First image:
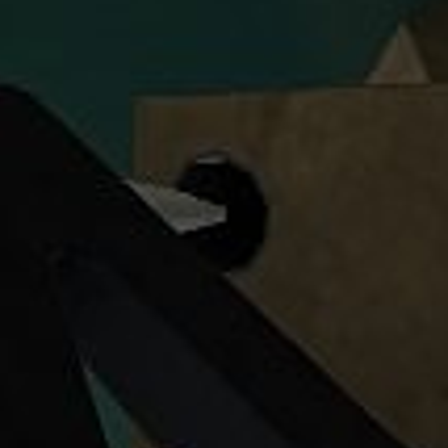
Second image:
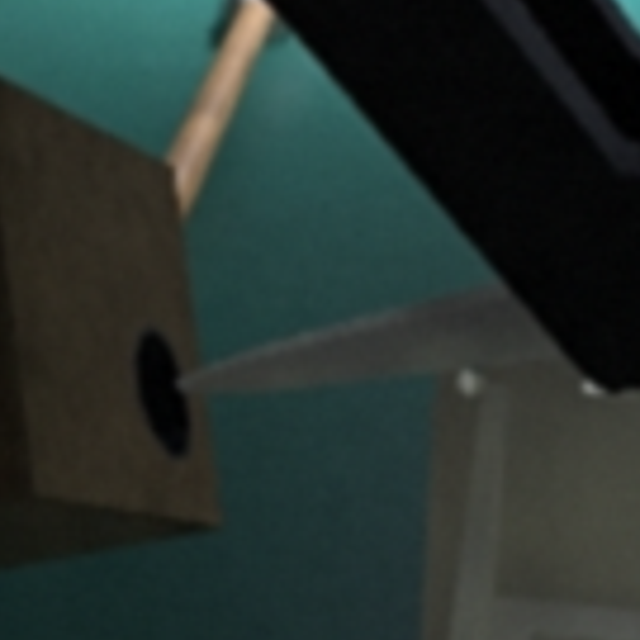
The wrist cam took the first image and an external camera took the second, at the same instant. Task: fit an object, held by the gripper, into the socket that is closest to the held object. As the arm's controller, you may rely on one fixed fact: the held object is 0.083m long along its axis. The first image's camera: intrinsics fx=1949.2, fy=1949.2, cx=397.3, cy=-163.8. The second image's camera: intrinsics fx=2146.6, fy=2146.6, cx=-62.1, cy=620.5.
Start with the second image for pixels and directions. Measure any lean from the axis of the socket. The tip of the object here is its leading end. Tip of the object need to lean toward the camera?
No

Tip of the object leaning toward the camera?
Yes

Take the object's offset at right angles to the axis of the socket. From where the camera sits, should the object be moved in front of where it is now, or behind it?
behind
